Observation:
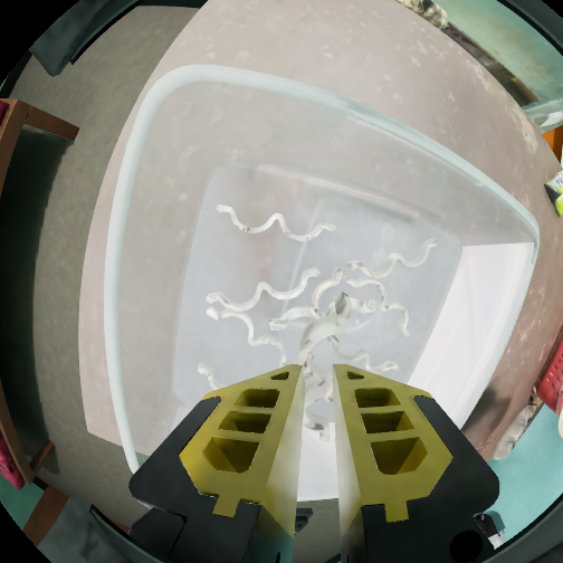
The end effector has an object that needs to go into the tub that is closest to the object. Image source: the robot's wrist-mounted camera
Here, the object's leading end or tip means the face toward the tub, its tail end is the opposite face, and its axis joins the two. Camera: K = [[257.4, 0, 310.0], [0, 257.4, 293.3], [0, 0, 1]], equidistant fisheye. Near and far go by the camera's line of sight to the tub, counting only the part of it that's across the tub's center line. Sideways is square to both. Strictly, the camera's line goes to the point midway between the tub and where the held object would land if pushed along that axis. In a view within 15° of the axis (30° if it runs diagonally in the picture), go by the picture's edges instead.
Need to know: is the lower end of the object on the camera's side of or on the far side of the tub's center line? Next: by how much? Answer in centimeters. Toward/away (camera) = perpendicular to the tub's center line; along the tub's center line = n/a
Camera's side, 1.99 cm
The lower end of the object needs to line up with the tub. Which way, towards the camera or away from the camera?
Away
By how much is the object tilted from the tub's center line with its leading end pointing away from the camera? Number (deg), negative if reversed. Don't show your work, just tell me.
-3
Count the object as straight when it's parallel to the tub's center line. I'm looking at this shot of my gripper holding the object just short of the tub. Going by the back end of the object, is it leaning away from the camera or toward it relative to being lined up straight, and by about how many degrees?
Away from the camera, 3°
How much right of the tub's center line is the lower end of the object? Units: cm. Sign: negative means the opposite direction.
-1.57
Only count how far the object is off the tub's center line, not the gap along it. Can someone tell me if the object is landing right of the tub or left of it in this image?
It's landing left of it.
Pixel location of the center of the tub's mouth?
(359, 377)
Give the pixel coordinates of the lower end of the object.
(317, 376)
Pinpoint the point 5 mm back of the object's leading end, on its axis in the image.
(317, 385)
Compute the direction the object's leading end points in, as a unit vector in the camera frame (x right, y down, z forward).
[0.01, -0.45, 0.89]
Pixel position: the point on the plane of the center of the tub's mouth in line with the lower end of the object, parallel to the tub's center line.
(312, 364)
